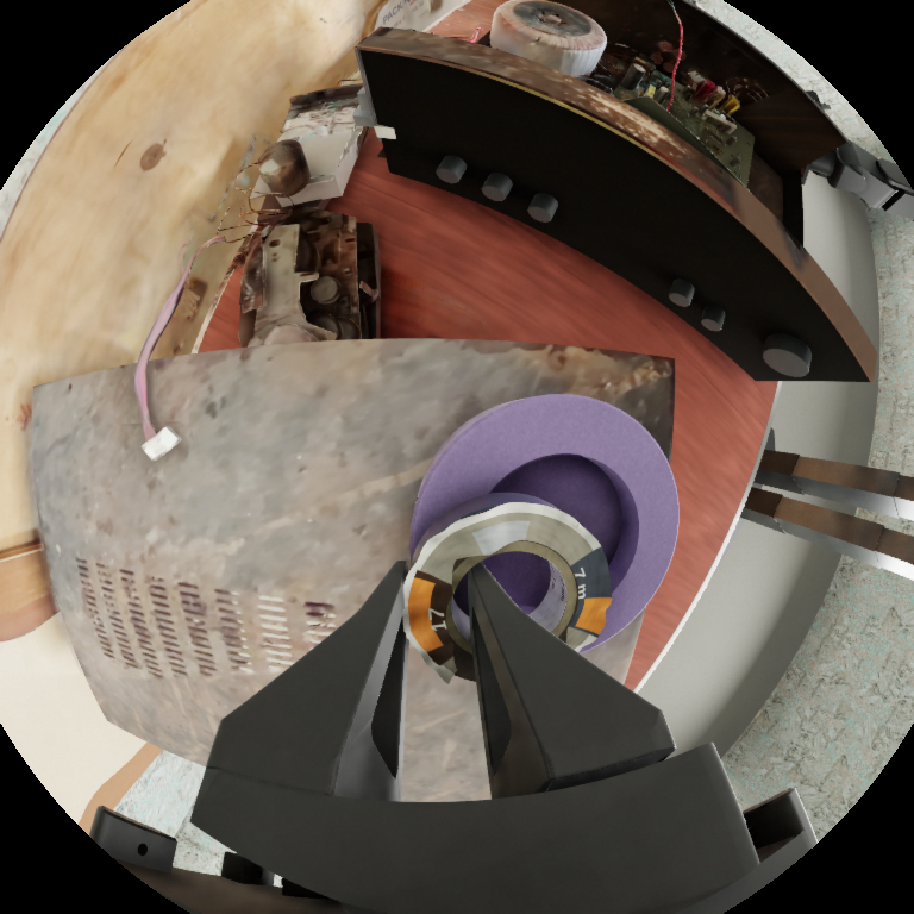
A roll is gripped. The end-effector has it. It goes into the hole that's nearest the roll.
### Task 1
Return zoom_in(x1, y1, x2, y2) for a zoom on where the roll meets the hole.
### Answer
zoom_in(210, 330, 640, 760)
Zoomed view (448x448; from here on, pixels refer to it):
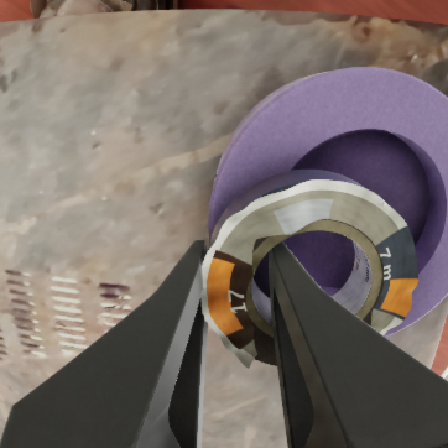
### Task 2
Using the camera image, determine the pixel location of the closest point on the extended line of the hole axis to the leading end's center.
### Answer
[367, 227]
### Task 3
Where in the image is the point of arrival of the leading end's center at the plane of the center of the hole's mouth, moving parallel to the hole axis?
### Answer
[302, 257]
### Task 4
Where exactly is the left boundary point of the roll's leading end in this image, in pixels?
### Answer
[207, 263]
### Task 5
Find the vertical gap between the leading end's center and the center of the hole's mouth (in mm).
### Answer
2.9 mm
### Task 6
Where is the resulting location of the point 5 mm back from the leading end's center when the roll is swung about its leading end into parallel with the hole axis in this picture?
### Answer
[306, 268]
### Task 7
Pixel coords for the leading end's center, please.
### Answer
[303, 261]
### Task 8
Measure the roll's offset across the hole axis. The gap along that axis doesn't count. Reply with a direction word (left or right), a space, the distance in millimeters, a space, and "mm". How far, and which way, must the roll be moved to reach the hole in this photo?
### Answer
right 20.6 mm
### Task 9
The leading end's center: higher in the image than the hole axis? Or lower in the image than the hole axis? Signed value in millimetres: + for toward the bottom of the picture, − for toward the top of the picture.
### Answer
10.8
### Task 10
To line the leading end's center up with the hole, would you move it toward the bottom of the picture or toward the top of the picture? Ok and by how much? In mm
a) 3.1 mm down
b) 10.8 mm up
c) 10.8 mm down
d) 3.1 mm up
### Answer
b
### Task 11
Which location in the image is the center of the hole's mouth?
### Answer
[364, 224]
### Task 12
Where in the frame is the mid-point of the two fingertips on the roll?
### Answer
[237, 254]
